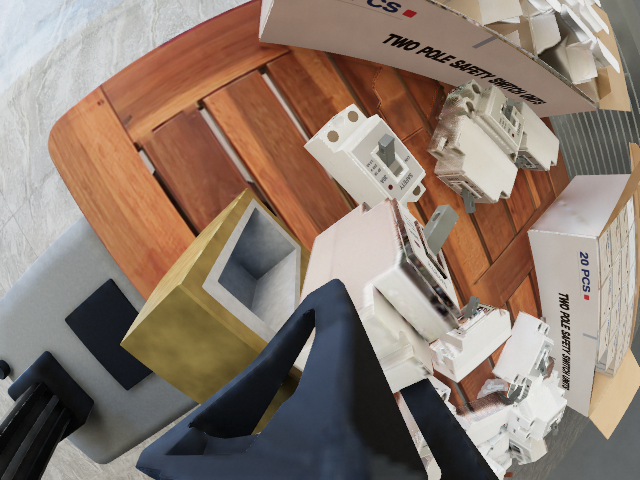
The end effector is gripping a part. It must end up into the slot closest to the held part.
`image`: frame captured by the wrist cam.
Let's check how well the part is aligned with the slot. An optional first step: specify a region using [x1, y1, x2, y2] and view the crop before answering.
[120, 80, 510, 470]
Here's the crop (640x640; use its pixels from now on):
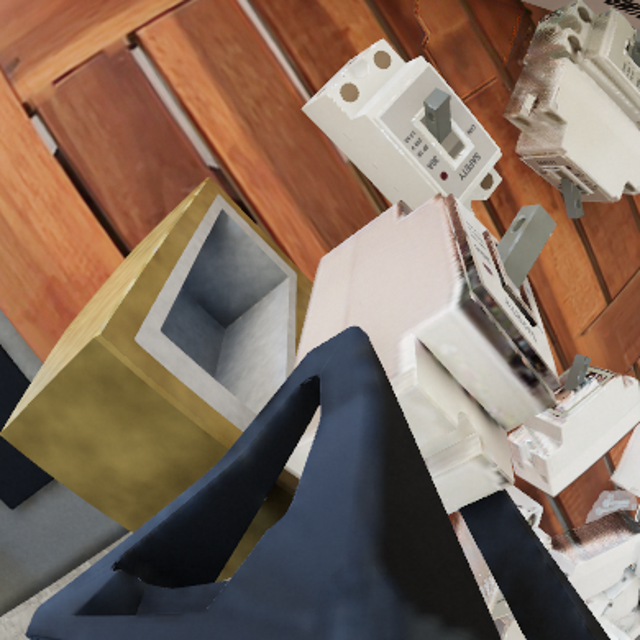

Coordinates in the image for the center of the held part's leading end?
(348, 379)

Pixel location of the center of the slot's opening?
(245, 300)

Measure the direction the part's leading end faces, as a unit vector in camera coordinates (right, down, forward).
[-0.73, 0.55, 0.40]

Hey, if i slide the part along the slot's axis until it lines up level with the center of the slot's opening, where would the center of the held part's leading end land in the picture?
(314, 402)

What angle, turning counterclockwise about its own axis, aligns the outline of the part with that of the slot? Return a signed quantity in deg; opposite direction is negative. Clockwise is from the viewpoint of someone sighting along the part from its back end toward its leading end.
0.7

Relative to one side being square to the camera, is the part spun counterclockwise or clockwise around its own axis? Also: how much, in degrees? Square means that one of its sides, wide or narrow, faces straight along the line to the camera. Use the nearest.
Counterclockwise, 32.6°

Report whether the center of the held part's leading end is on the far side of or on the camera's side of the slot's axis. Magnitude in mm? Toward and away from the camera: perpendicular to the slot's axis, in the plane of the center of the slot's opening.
Camera's side, 4 mm

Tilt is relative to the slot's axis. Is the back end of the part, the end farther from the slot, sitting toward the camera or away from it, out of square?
Toward the camera

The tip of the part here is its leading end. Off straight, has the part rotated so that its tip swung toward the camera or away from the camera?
Away from the camera
